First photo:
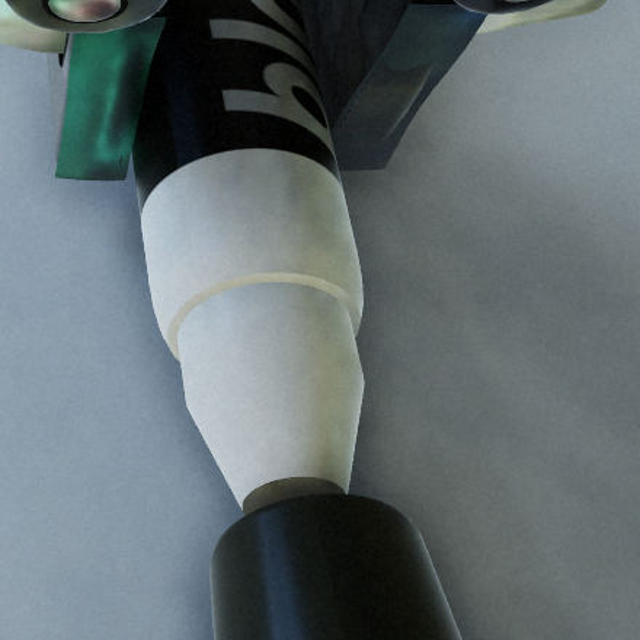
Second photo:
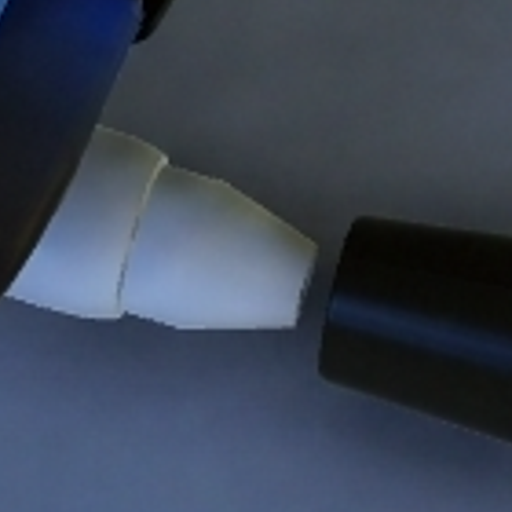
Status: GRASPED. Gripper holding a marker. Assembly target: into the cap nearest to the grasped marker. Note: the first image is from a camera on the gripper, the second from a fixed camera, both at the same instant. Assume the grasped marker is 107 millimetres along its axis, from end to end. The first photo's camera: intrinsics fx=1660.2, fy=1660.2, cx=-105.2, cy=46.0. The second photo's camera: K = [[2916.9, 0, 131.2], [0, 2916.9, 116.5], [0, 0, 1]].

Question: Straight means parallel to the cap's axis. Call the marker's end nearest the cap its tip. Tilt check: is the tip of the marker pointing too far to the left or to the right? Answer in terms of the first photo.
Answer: left
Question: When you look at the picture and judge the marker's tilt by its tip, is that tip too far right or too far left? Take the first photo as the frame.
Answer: The tip is too far left.
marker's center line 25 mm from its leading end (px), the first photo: (247, 246)
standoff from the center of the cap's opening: 3.1 mm
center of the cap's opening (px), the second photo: (339, 296)
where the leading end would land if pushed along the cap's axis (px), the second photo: (337, 293)
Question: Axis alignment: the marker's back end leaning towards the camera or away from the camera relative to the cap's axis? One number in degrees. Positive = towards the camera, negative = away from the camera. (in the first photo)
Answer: 4
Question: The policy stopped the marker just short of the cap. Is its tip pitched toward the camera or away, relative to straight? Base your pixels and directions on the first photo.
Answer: Its tip is pitched away from the camera.
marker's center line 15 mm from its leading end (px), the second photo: (153, 240)
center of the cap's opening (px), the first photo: (314, 552)
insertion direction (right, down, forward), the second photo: [0.96, 0.21, -0.20]
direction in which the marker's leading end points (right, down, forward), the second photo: [0.95, 0.28, -0.14]
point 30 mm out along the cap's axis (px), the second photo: (36, 226)
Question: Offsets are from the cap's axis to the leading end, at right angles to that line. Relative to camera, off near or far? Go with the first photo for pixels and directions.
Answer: Near
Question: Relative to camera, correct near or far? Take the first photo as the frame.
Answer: Far
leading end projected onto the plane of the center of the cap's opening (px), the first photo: (301, 538)
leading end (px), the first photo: (294, 503)
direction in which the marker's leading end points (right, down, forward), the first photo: [0.00, 0.71, -0.70]
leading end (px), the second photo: (305, 286)
